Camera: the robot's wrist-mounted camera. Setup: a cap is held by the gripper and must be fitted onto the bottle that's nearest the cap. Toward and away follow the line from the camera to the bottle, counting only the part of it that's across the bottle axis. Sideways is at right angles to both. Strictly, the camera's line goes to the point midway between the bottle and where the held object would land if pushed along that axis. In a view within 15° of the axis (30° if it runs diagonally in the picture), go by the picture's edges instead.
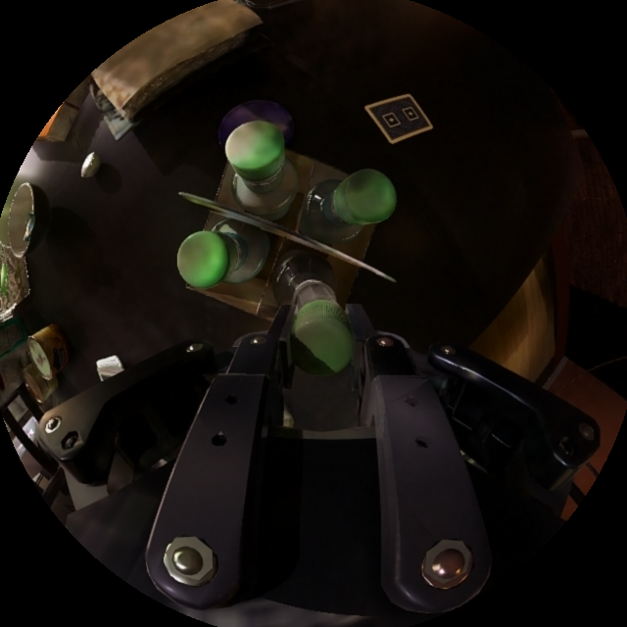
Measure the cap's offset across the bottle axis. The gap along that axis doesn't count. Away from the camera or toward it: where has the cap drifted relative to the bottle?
Away from it

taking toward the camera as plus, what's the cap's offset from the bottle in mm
-4.0 mm

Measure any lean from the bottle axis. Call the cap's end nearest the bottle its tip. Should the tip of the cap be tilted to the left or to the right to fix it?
The tip should be tilted to the left.

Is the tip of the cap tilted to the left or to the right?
The tip is tilted to the right.

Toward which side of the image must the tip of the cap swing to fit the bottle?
Left
